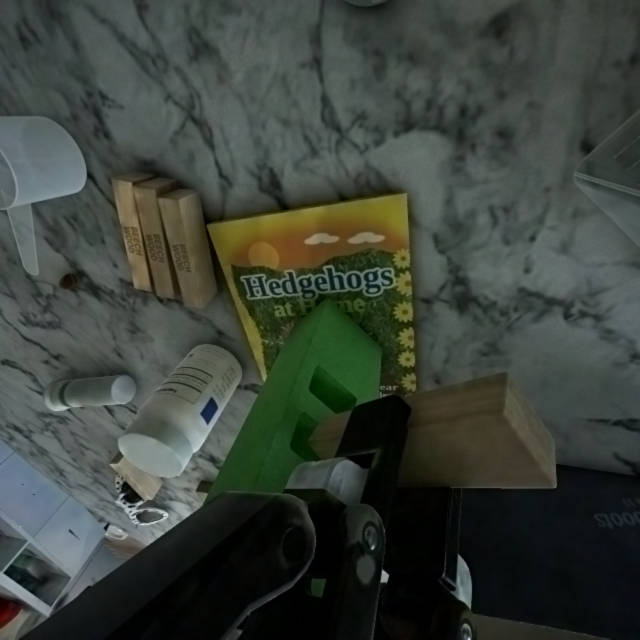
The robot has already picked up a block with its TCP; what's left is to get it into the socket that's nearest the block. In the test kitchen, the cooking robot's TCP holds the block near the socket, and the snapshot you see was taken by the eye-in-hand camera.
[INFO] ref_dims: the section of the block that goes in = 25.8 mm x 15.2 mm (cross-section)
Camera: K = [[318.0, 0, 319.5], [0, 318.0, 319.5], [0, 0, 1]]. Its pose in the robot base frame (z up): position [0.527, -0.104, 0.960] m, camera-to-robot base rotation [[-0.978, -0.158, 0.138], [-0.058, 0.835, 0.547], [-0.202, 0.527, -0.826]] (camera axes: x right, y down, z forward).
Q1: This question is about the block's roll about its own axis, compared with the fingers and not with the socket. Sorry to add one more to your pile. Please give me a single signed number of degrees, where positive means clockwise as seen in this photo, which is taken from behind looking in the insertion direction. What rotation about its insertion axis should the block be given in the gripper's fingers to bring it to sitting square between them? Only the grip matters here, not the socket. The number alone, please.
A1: -11

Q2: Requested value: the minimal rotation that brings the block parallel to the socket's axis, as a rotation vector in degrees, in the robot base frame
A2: [10, -9, 2]

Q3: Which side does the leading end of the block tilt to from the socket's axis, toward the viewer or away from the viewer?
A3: away

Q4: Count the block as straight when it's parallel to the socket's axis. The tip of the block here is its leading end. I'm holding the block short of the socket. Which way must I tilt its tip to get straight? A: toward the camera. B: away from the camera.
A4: A

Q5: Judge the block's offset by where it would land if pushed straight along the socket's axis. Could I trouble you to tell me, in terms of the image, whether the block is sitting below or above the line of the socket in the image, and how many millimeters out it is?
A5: Below, 3 mm

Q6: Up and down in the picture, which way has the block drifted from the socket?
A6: Down

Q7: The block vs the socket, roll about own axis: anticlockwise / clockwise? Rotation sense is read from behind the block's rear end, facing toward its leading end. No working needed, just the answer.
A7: clockwise

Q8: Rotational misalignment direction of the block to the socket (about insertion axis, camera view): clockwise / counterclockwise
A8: clockwise

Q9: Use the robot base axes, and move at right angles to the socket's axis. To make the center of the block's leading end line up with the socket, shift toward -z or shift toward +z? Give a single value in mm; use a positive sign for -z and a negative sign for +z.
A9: 3

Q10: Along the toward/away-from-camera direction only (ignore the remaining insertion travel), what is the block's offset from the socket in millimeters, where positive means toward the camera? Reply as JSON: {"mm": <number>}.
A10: {"mm": 1}

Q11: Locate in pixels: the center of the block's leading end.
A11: [332, 451]

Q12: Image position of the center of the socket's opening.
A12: [321, 448]

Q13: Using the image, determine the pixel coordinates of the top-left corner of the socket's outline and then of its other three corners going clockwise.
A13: [301, 409], [349, 448], [343, 490], [288, 448]

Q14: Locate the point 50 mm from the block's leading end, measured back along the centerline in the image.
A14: [437, 435]

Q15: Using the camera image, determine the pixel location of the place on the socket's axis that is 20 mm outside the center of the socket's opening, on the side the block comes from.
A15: [355, 431]

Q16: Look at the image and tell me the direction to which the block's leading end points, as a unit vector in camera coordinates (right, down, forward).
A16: [-0.63, 0.38, 0.68]

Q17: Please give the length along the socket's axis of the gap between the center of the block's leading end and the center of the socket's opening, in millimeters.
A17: 6 mm

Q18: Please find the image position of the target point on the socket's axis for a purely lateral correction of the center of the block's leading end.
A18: [331, 443]

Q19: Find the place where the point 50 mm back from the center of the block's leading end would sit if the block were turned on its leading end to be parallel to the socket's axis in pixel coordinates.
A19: [435, 402]

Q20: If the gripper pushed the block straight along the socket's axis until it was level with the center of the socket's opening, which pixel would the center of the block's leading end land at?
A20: [323, 456]
